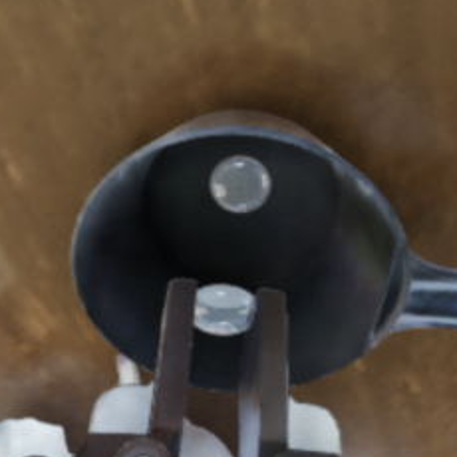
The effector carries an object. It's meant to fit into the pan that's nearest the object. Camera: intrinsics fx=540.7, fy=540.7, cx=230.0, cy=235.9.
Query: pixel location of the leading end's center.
(223,297)
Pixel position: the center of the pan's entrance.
(238,280)
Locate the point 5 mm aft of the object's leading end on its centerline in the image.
(222,315)
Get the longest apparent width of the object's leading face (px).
69 px
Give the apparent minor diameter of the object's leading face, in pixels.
31 px
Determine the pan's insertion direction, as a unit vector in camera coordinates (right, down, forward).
[0.04, -0.54, 0.84]
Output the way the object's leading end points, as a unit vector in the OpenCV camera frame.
[0.05, -0.83, 0.55]
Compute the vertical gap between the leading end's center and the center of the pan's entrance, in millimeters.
6.8 mm
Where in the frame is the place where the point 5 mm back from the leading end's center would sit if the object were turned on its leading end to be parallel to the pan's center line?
(222,309)
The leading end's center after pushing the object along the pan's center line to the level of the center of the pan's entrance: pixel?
(224,281)
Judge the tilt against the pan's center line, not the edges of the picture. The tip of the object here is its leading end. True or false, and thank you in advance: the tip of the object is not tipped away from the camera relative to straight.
True
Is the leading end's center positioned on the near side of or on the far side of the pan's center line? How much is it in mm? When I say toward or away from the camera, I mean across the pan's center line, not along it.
far side, 0.6 mm
